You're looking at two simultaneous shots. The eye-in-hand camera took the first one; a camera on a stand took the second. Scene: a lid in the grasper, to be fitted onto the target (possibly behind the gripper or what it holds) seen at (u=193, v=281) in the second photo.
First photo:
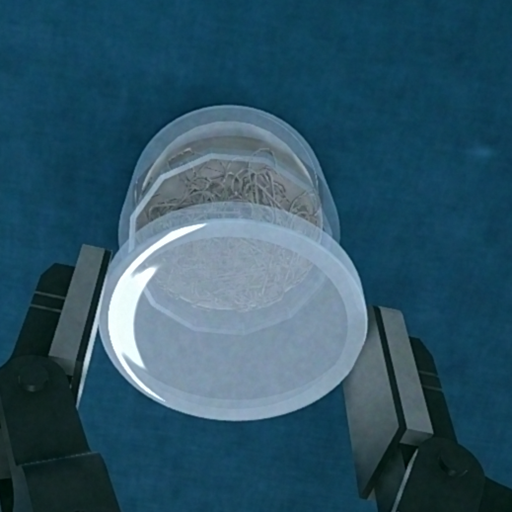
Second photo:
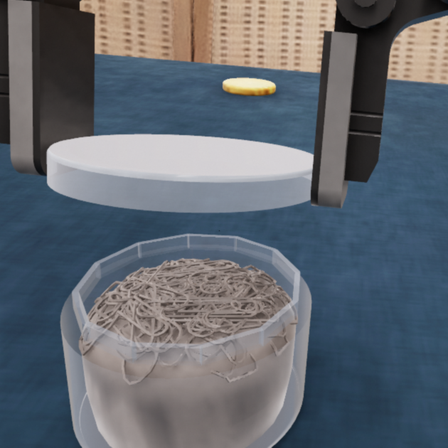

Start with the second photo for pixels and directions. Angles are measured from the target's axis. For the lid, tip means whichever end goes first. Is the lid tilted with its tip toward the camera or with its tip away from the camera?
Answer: It's tilted 9° with its tip toward the camera.
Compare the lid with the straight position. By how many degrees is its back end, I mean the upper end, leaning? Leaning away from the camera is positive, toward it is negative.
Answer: +9°
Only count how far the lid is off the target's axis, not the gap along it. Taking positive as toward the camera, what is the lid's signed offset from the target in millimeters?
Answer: -2.6 mm
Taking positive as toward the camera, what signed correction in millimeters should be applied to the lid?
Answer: +2.6 mm
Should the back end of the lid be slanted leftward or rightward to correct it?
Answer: It should be slanted leftward.
